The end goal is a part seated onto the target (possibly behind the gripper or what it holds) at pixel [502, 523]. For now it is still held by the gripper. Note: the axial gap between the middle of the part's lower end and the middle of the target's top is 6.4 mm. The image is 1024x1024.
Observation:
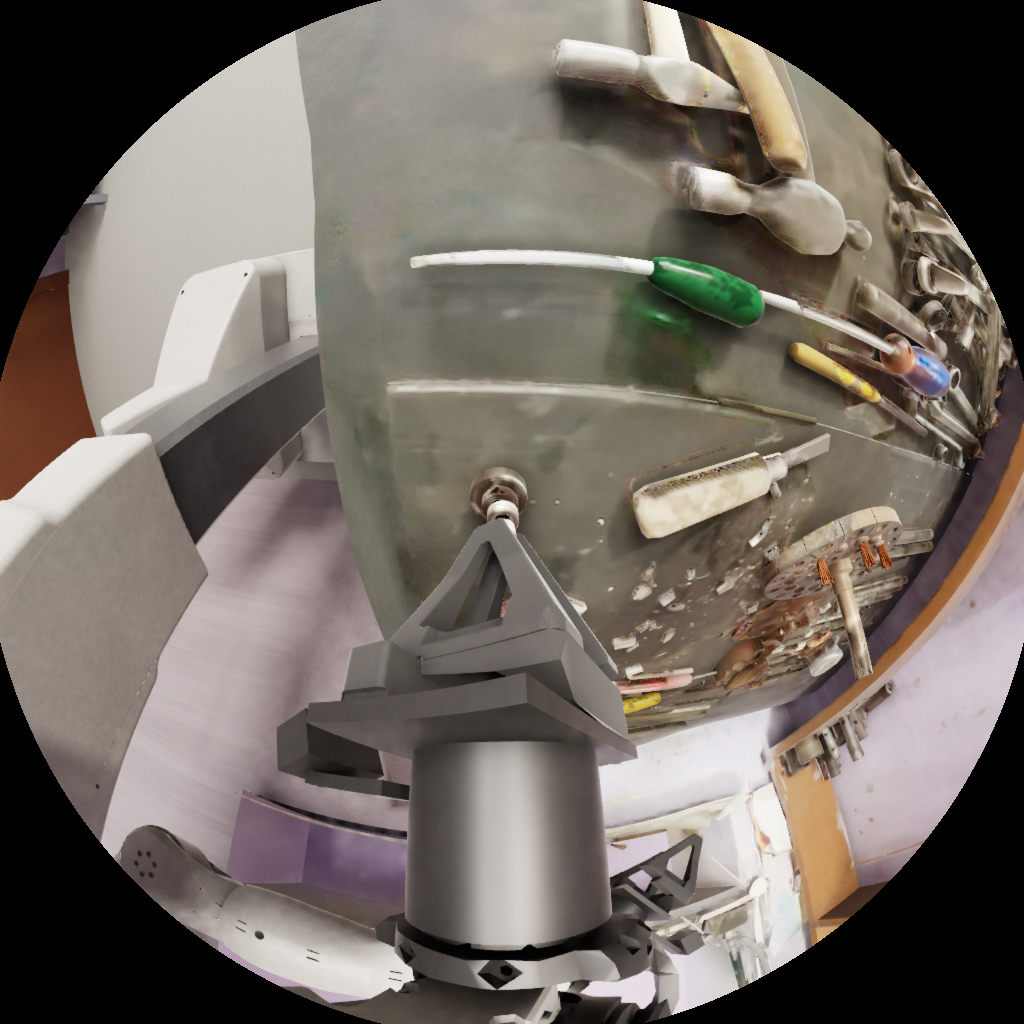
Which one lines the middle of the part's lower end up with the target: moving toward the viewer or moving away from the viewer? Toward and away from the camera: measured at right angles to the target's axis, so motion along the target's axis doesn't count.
away
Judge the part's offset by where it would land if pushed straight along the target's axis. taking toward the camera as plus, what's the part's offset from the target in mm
+2.9 mm
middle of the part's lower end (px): [502, 526]
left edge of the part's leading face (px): [490, 527]
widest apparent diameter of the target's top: 32 px
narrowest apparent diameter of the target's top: 25 px
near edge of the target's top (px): [502, 510]
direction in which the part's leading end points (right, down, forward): [-0.08, -0.64, 0.76]
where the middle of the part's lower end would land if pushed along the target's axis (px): [502, 518]
